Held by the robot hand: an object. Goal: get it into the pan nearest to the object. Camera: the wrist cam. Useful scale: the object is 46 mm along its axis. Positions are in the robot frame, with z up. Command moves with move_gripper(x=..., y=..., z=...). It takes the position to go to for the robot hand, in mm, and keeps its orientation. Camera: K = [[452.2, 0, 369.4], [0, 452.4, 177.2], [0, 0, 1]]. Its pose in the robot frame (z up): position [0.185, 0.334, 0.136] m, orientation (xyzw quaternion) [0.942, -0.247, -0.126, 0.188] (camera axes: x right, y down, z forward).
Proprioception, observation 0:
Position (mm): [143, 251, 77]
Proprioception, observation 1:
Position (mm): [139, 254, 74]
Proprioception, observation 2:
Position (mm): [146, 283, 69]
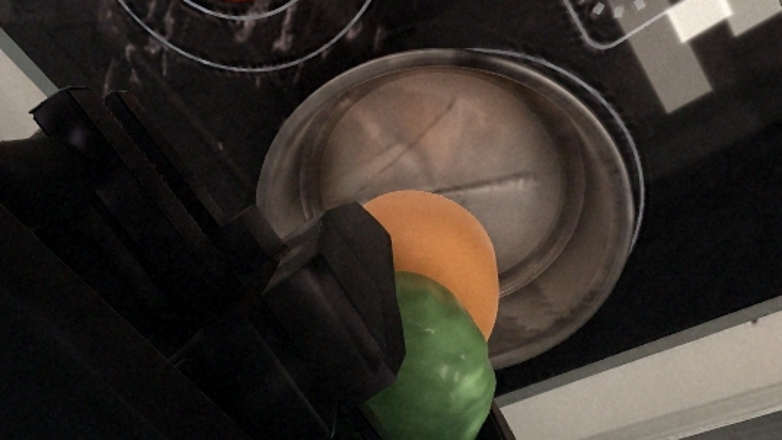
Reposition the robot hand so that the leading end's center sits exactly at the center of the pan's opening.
move_gripper(x=150, y=280, z=57)
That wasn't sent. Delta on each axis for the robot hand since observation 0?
[3, 32, -8]
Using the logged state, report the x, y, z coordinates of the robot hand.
[146, 283, 69]
